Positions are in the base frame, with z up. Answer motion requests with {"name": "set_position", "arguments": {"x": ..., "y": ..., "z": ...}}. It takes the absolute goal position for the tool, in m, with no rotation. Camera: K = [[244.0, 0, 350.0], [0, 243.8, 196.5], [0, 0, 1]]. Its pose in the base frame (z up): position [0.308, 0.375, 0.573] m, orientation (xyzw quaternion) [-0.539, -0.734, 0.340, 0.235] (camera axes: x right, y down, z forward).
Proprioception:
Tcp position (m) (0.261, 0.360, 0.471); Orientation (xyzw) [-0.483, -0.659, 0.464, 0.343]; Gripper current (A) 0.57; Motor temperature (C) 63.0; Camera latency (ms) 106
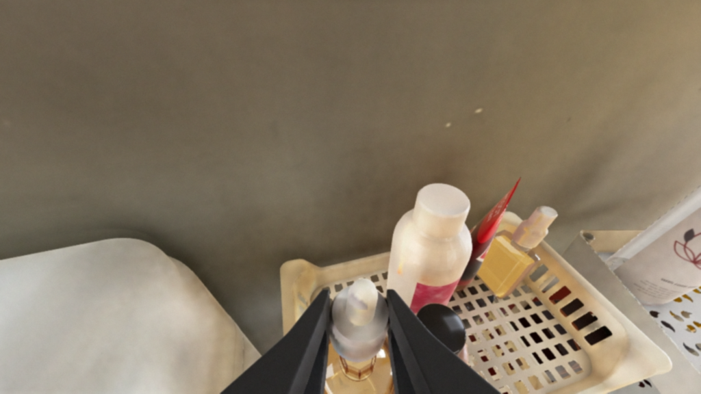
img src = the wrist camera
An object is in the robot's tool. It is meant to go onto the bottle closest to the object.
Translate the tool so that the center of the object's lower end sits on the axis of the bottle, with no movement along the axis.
{"name": "set_position", "arguments": {"x": 0.259, "y": 0.360, "z": 0.471}}
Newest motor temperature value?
63.0 C
